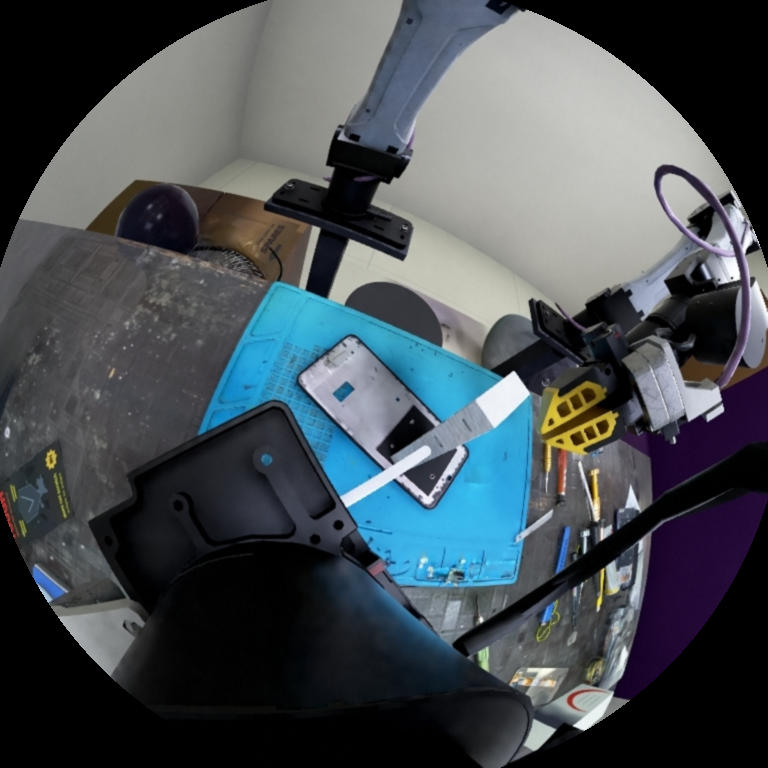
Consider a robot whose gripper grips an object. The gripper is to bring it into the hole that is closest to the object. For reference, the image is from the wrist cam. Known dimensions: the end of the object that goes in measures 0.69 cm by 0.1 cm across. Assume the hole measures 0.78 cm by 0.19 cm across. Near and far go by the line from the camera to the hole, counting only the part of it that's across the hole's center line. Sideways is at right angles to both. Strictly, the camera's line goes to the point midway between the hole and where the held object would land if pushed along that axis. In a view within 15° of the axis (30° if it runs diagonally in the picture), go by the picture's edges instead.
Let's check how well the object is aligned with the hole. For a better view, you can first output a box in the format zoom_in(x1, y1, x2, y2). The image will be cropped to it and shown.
zoom_in(360, 400, 460, 500)
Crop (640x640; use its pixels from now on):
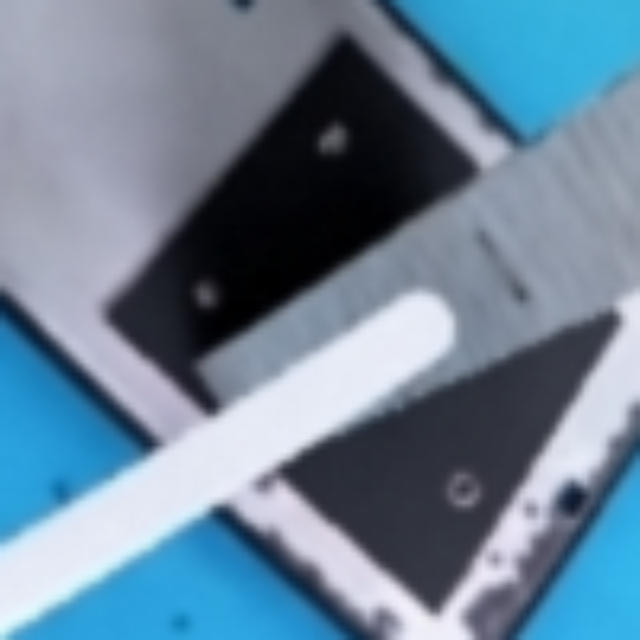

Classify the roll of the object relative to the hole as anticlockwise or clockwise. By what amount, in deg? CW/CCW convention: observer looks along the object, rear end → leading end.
Can't tell exactly from this view: somewhere between 28 degrees clockwise and 9 degrees anticlockwise. I'd look again from closer, or from another side.

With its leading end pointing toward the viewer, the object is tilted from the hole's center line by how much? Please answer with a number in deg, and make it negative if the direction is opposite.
10

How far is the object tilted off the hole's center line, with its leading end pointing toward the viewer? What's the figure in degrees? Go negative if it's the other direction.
10

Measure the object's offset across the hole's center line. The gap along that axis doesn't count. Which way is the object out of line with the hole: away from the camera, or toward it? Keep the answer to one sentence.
It is out of line away from the camera.

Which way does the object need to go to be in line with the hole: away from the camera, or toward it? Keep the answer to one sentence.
It needs to go toward the camera.
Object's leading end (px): (447, 309)
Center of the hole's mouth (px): (502, 266)
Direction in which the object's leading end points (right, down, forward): [0.83, -0.44, 0.34]
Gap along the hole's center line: 5.6 mm
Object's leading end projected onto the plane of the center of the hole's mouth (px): (487, 279)
